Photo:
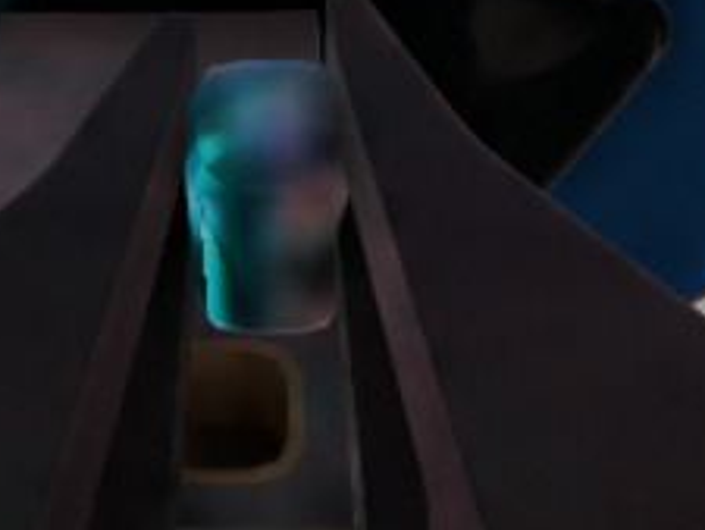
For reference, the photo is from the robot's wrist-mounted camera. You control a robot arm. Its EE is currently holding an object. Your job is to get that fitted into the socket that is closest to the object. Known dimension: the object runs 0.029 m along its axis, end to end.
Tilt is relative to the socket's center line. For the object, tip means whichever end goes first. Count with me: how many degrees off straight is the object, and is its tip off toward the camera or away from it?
4 degrees, away from the camera.

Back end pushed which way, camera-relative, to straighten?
Away from the camera.

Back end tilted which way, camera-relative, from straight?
Toward the camera.

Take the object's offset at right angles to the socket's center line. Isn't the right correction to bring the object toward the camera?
Yes

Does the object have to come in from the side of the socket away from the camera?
Yes

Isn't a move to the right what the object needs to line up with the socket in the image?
No

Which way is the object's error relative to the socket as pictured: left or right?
Right
